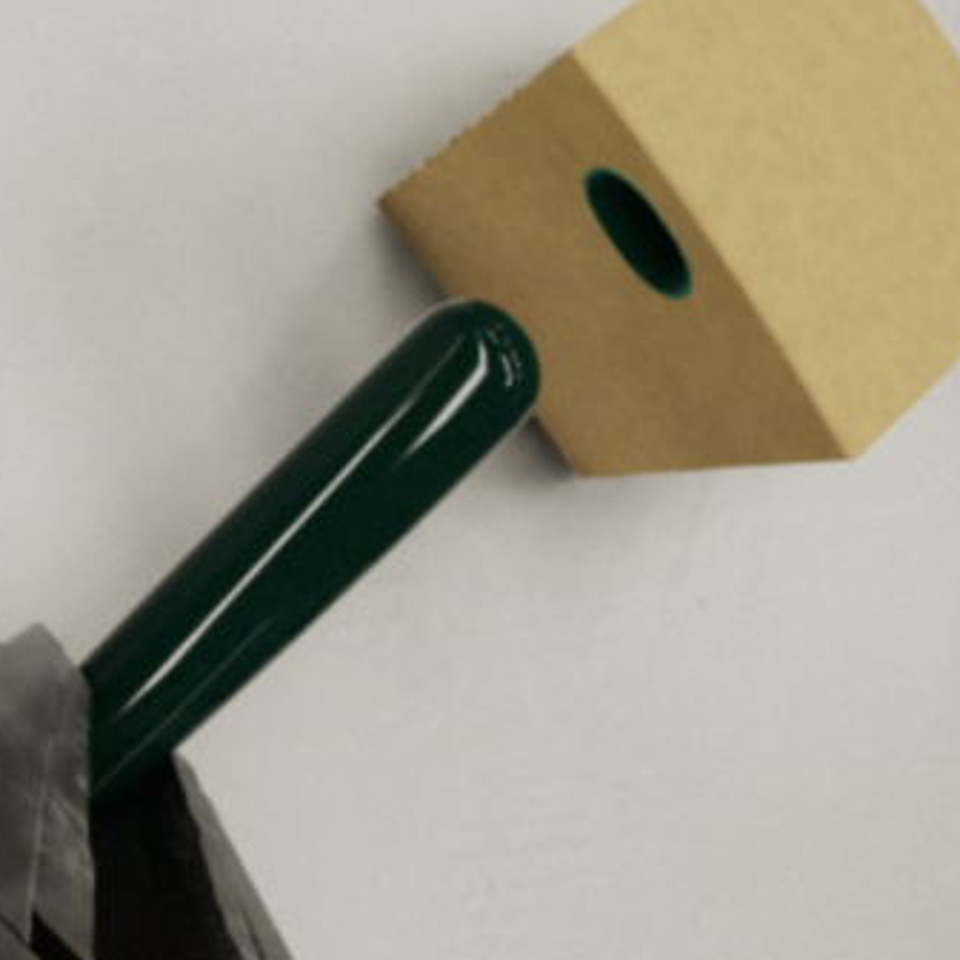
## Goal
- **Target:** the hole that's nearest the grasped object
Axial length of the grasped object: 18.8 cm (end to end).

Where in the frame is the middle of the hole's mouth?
[637, 233]
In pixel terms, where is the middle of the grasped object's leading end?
[514, 328]
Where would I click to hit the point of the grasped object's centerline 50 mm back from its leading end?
[159, 674]
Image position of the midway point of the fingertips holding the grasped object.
[6, 800]
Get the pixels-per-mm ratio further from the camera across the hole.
4.4
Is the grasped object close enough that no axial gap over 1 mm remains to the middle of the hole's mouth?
no
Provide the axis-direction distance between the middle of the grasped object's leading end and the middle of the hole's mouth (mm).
20.0 mm
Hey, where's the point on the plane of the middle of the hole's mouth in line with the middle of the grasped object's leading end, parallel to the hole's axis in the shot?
[646, 222]
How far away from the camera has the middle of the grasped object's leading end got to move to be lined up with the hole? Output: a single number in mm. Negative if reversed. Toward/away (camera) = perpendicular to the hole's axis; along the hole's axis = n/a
3.0
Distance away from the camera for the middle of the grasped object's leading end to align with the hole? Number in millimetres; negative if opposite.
3.0
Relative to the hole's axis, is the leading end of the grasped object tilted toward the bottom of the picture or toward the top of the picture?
up
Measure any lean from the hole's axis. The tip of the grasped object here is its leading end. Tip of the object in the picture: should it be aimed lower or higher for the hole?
lower
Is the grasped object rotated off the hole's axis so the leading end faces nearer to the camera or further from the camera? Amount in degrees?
nearer, 1 deg
